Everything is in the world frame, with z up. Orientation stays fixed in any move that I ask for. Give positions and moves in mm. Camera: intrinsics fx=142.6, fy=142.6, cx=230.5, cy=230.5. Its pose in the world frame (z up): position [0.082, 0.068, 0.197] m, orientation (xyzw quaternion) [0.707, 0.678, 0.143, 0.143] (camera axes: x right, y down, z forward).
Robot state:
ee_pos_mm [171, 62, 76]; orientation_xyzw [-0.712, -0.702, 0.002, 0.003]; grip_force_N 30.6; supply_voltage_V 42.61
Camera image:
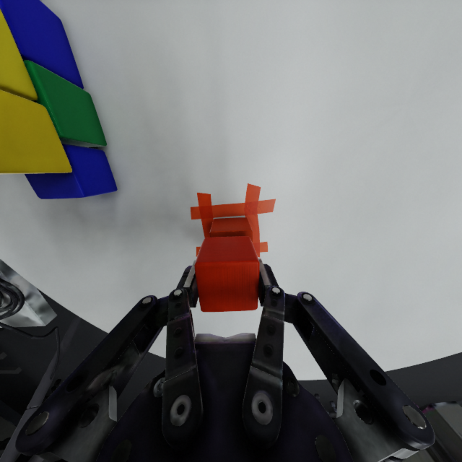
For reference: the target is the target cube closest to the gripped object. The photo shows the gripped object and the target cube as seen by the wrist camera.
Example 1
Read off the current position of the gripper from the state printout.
[171, 62, 76]
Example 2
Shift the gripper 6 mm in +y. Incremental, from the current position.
[0, 6, 0]
